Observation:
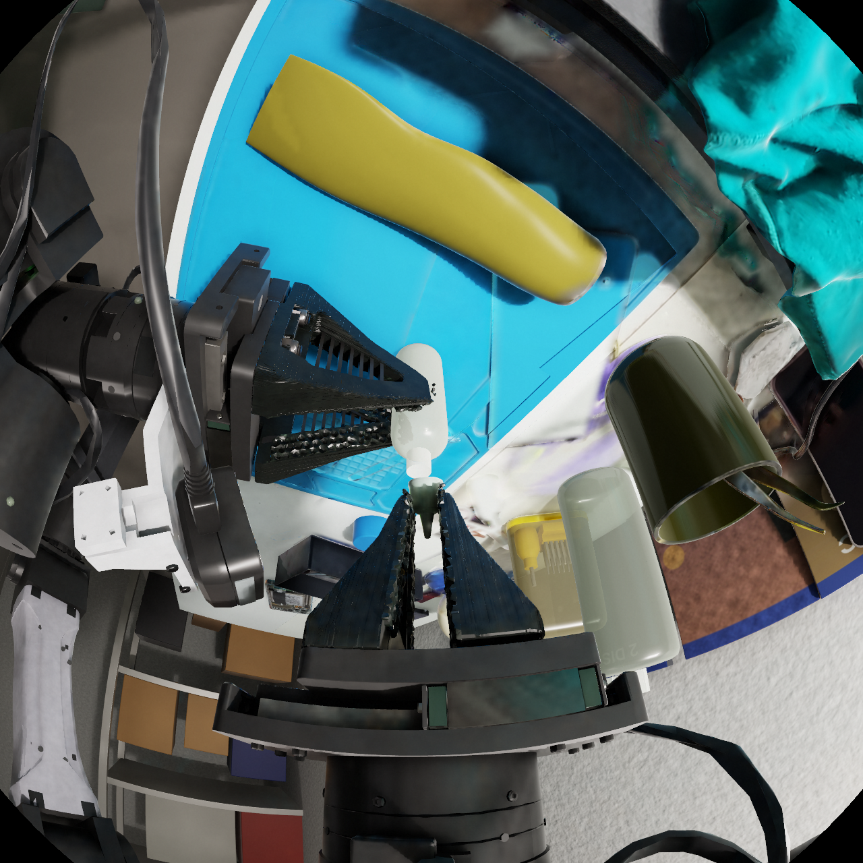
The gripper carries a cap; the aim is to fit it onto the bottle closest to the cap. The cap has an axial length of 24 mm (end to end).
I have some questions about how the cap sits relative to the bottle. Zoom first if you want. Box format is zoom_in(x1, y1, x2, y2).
zoom_in(370, 450, 480, 560)
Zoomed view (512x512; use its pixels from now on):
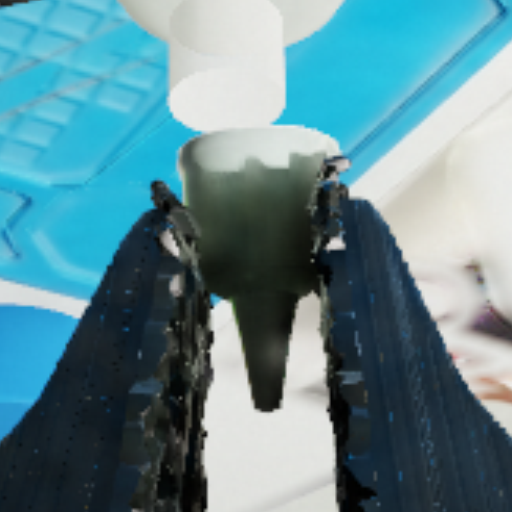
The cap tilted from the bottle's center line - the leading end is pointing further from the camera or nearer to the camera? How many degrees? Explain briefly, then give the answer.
Leading end at (258,152)
20 mm back along its center line: (267,366)
If it were straight, that would be at (264,346)
The difference has a component of 25.5 px further from the camera
At about 5.23 px/mm, that's 25.5 / 5.23 = 4.9 mm
Its tail end leans asin(4.9 / 20) = 14° that way, so its leading end points nearer to the camera
=> 14 degrees nearer
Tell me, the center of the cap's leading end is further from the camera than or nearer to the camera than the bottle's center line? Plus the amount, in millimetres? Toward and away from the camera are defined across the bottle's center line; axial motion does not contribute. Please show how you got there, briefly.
Leading end at (258,152), bottle at (226,102)
Gap along the axis ≈ 5.3 mm
Pushed straight on, it lands at (257,105)
Its miss has a component of 3.4 px further from the camera
Scale that way ≈ 6.2 px/mm
Offset = 3.4 / 6.2 = 0.5 mm
=> 0.5 mm further
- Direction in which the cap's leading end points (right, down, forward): [-0.04, -0.89, 0.45]
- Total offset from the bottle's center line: 2.9 mm
